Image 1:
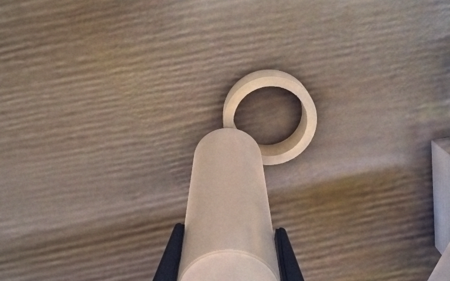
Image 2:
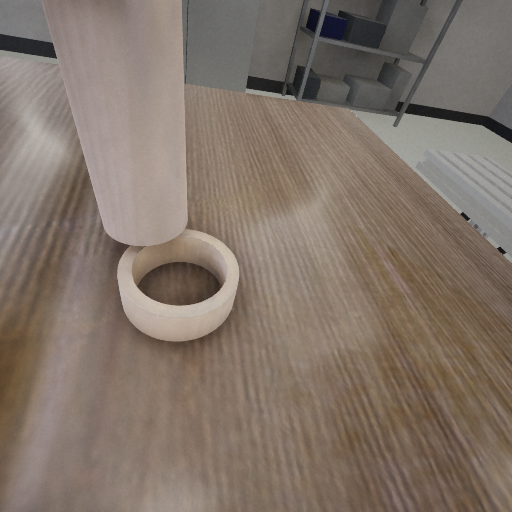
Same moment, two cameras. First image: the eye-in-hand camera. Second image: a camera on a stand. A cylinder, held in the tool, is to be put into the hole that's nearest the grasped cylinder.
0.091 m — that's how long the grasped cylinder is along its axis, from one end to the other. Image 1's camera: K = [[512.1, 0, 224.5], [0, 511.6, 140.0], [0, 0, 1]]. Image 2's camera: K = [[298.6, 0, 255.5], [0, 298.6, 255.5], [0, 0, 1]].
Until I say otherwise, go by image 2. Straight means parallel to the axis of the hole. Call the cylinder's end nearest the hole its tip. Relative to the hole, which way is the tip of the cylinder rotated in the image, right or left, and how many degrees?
Right, 3 degrees

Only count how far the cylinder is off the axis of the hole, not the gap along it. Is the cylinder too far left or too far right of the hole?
left

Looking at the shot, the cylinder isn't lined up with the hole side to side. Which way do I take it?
Right

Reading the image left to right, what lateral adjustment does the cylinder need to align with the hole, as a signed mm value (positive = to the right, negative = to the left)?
+11.6 mm

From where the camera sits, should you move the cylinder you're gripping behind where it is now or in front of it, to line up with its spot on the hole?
In front

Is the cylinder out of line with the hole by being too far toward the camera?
No
